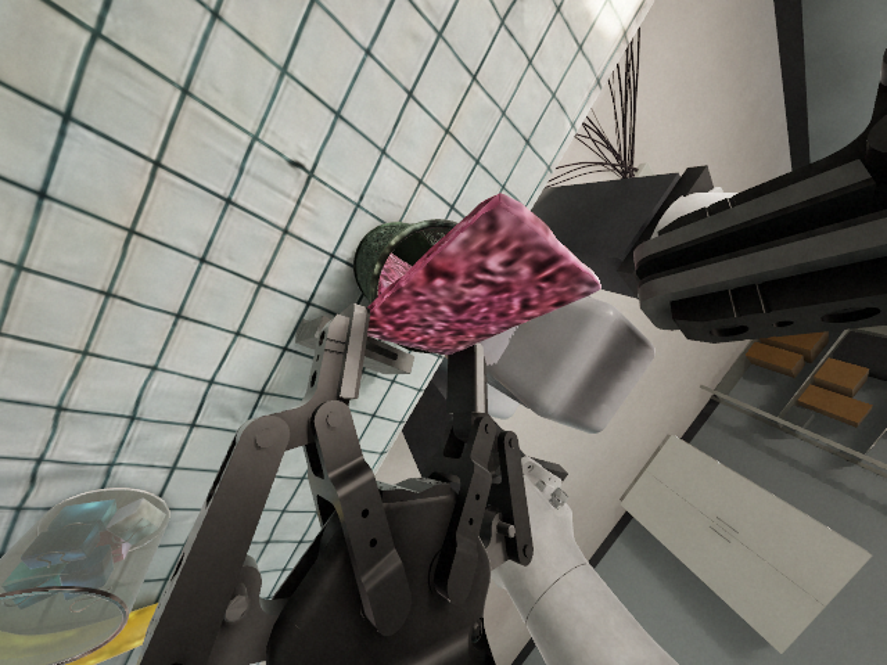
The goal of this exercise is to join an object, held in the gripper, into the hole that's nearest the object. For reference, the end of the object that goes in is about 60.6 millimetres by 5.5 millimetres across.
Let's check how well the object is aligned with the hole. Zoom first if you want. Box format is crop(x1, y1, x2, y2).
crop(240, 30, 770, 560)
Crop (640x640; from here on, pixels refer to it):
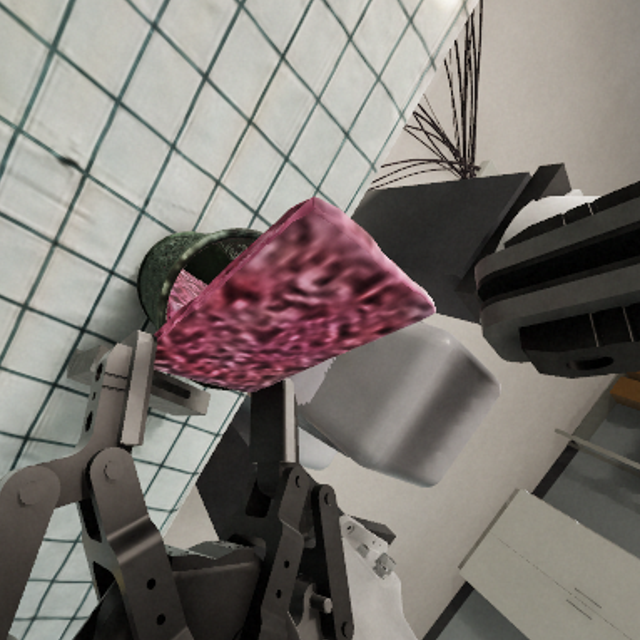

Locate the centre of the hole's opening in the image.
[155, 381]

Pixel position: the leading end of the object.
[197, 377]

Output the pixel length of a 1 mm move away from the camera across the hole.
1.3

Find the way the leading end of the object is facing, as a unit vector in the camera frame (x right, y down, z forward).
[-0.63, 0.34, 0.70]

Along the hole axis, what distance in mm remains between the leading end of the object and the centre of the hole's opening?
87.2 mm

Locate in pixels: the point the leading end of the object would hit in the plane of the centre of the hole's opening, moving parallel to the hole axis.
[113, 390]

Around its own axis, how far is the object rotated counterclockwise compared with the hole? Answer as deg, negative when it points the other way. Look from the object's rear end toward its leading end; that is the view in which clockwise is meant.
7

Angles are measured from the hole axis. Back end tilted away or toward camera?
toward

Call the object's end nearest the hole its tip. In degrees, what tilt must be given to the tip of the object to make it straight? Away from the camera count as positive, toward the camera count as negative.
-2°

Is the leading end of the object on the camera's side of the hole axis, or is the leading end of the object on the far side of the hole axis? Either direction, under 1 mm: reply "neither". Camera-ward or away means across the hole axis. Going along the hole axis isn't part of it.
camera's side
